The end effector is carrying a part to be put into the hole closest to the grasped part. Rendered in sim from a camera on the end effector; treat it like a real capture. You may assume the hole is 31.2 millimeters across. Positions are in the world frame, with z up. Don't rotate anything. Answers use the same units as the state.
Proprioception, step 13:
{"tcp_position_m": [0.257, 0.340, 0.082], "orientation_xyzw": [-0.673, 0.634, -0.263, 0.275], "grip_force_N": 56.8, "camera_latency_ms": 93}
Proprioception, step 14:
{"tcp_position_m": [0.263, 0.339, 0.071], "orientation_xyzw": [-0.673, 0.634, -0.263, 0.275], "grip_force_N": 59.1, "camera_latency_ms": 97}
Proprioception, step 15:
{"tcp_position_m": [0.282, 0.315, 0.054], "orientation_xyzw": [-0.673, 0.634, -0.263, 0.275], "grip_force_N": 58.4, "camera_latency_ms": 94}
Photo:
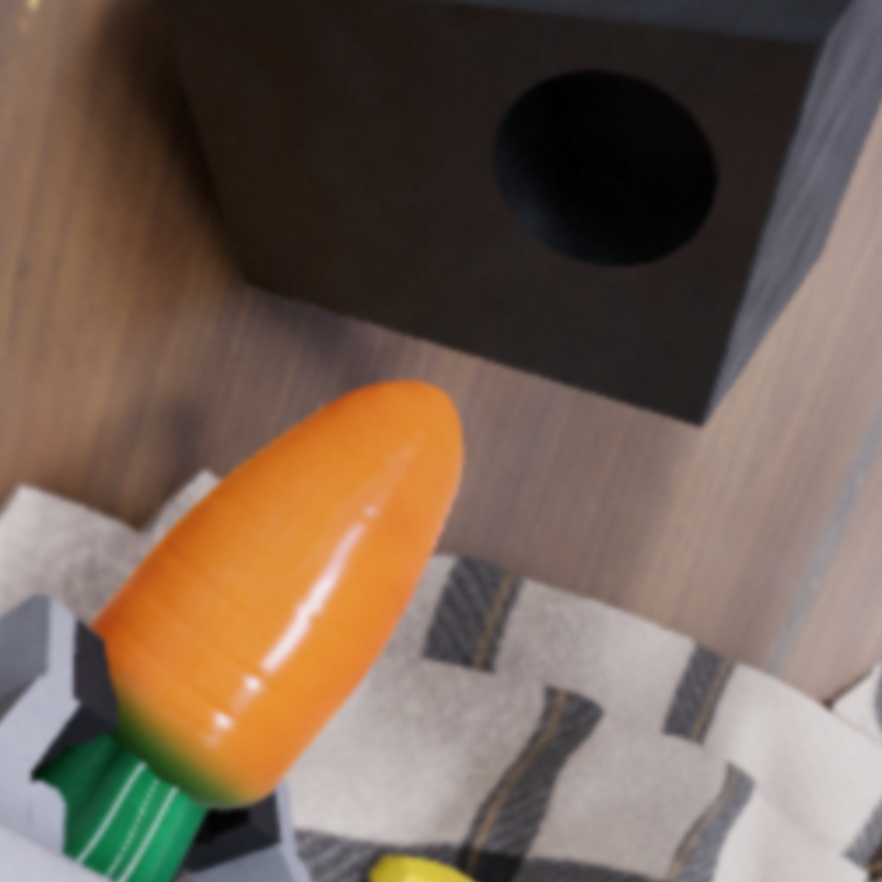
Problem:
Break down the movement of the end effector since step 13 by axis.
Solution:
[0.025, -0.025, -0.028]
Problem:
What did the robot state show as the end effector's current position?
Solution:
[0.282, 0.315, 0.054]
